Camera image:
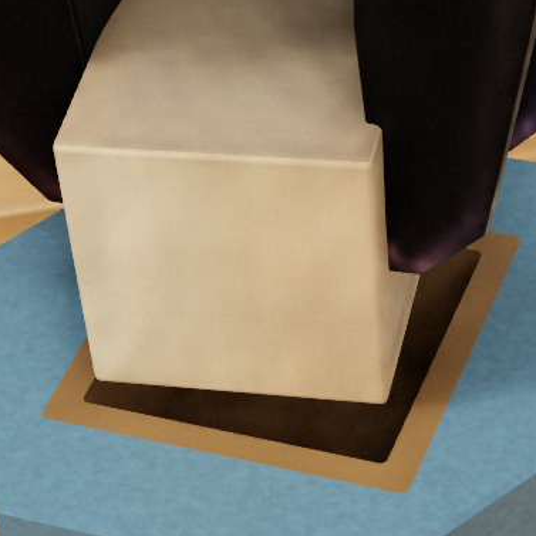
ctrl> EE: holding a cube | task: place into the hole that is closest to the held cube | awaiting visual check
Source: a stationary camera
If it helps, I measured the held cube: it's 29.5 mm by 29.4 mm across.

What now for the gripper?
Roll the cube 8 deg clockwise, as seen from its back end. Shift the cube 1.3 mm right and 4.2 mm toward the camera. Then guide it straight in.
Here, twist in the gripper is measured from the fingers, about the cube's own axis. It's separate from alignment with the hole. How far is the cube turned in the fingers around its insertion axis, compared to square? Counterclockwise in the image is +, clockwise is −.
8°
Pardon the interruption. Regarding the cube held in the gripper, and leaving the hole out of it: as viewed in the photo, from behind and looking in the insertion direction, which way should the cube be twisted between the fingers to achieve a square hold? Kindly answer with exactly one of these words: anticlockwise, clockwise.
clockwise
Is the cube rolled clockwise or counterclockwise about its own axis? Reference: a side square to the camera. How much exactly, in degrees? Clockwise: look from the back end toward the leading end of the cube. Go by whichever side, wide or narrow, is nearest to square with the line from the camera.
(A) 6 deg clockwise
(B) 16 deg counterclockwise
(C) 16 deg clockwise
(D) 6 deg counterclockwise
C
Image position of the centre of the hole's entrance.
(285, 325)
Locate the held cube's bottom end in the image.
(269, 295)
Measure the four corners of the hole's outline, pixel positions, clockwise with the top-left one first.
(196, 202), (483, 251), (385, 464), (81, 401)
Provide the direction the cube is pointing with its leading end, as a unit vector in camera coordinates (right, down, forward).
[0.14, 0.67, 0.73]
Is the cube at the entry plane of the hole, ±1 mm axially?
yes
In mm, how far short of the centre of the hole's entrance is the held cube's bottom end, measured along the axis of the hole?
0.5 mm
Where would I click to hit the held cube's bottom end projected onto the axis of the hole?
(285, 322)
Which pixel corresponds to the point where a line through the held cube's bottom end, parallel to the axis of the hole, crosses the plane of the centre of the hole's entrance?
(269, 299)
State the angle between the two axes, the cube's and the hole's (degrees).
1 deg
